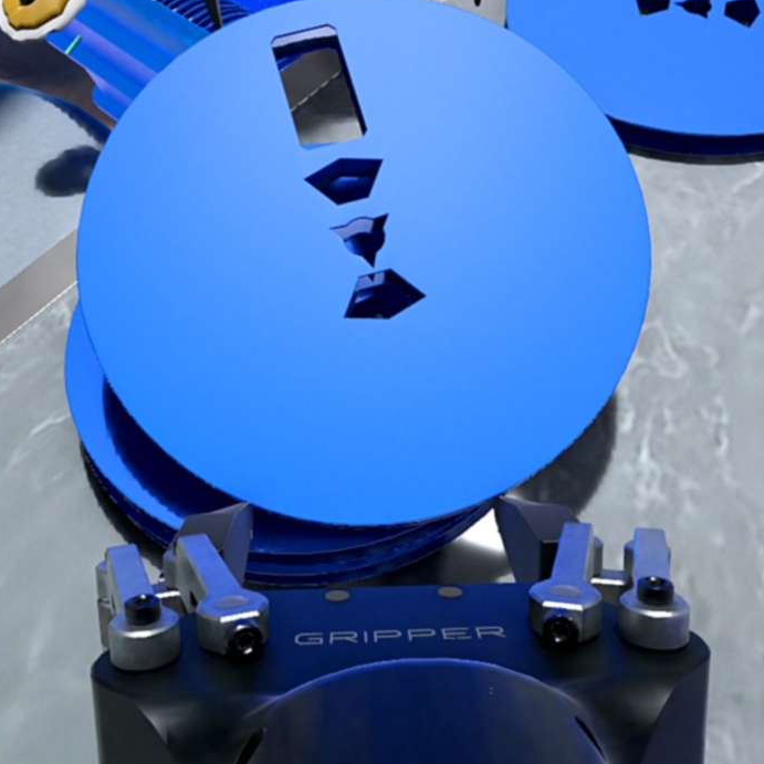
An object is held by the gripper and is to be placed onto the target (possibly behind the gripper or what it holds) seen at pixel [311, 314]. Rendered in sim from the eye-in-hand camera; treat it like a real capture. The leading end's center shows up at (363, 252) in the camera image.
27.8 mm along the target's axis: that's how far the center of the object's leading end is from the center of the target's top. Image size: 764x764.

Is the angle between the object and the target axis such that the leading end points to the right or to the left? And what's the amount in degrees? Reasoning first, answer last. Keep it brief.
Leading end at (363, 252)
10 mm back along its center line: (363, 239)
If it were straight, that would be at (361, 230)
The difference has a component of 1.1 px to the right
At about 3.2 px/mm, that's 1.1 / 3.2 = 0.3 mm
Its top leans asin(0.3 / 10) = 2° that way, so its leading end points to the left
=> 2 degrees left

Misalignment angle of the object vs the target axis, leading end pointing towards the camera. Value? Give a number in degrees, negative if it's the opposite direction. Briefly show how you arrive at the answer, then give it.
If it were straight, the object would be seen about 42° from end-on
It's seen about 25° from end-on
Its top leans 42 - 25 = 17° nearer to the camera, so its leading end points further from the camera
=> -17

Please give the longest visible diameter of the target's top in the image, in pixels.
508

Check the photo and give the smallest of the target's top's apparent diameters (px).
404

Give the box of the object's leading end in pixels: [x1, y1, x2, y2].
[90, 17, 638, 529]

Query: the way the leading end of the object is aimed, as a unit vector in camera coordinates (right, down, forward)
[0.00, 0.23, 0.97]

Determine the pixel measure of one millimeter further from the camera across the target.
2.2

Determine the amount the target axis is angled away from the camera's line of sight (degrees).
39

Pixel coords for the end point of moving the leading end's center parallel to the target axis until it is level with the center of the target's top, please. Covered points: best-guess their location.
(370, 305)

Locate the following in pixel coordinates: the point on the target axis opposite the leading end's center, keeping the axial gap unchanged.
(299, 261)
